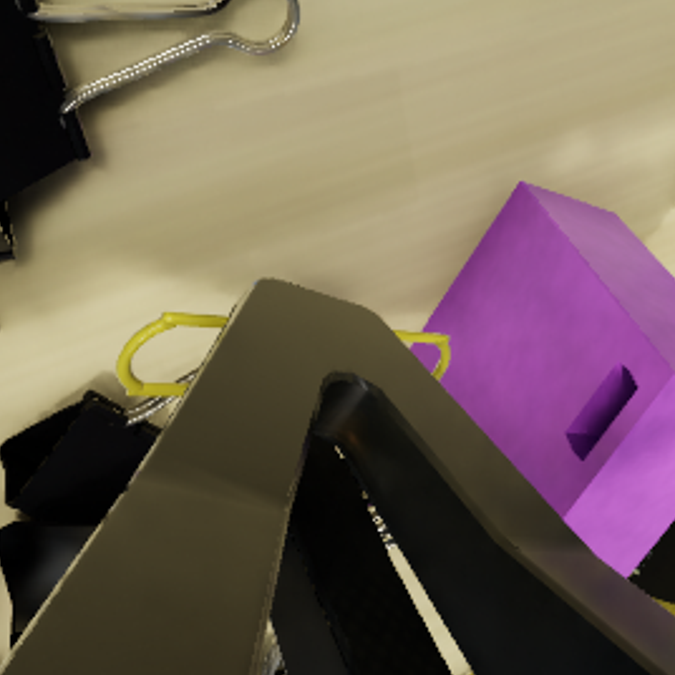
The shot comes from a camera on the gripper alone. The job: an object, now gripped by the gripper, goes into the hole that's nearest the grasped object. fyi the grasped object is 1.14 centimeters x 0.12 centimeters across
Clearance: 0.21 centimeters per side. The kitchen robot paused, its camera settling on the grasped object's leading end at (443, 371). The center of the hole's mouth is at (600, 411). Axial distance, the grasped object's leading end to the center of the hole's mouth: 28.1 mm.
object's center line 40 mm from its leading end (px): (131, 359)
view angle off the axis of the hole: 41°
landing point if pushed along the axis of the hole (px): (589, 390)
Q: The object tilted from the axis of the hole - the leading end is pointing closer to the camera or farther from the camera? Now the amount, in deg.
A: farther, 6°
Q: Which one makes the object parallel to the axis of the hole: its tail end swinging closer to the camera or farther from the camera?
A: farther
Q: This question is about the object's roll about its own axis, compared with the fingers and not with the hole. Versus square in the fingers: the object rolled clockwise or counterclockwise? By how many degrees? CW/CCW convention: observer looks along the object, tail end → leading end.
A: counterclockwise, 3°
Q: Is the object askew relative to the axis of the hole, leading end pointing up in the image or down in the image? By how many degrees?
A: up, 4°
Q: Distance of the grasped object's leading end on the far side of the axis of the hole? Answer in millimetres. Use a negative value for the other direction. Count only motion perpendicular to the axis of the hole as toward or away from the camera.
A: 2
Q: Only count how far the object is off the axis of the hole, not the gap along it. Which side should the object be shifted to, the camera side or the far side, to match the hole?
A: The camera side, 2 mm.
